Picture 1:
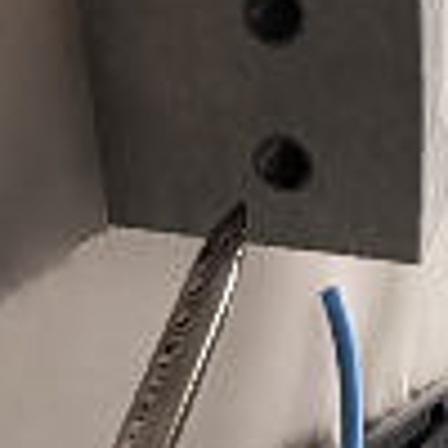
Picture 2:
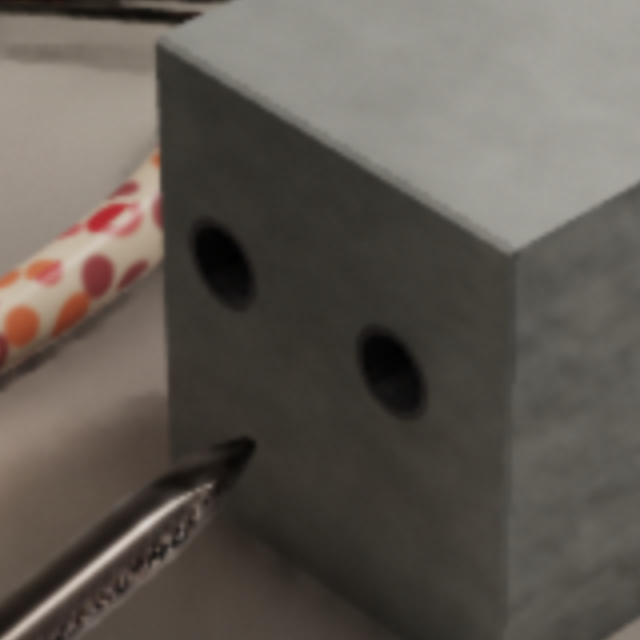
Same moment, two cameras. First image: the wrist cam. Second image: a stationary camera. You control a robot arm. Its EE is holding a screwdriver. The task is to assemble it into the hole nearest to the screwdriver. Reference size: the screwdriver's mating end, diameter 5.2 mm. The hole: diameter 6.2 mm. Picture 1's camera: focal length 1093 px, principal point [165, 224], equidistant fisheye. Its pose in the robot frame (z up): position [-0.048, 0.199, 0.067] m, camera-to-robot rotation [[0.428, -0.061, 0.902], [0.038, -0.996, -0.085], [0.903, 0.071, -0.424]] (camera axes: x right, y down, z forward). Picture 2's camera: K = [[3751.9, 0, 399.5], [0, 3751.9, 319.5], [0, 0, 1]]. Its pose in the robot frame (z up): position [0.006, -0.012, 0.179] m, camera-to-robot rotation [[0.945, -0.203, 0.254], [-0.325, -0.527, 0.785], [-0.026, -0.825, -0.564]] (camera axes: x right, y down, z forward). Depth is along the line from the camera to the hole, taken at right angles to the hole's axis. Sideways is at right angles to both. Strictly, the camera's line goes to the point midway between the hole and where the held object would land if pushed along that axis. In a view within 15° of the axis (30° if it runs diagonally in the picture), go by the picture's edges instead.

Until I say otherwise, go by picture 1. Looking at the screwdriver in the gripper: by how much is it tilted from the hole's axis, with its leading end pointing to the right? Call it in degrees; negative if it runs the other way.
-11

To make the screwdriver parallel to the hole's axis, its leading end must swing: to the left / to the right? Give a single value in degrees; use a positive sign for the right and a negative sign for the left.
11

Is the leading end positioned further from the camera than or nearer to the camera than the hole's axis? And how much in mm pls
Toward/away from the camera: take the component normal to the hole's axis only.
0.7 mm nearer

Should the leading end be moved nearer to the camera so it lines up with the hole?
No

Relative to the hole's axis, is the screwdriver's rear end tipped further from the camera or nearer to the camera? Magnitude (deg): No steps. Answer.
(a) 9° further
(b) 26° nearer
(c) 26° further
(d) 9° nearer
a

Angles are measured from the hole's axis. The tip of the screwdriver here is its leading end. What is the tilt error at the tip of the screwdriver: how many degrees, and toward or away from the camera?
9° toward the camera

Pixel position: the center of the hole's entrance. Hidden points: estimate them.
[283, 164]

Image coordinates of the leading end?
[243, 206]

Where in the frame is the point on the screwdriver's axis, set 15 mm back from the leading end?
[201, 308]

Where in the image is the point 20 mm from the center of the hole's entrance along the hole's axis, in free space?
[220, 248]

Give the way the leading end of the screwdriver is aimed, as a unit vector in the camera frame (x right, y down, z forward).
[0.32, -0.67, 0.67]

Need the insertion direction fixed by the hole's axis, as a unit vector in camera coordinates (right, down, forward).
[0.41, -0.47, 0.78]

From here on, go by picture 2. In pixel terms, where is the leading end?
[249, 444]

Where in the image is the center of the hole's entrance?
[391, 373]

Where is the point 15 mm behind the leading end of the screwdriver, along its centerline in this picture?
[121, 551]

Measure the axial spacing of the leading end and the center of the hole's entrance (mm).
12.7

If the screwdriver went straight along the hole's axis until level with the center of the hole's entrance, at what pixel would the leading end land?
[382, 369]

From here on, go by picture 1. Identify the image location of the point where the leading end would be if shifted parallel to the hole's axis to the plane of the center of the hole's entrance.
[281, 156]

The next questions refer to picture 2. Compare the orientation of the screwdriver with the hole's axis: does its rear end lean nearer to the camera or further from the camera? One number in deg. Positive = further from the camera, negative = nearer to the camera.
-12
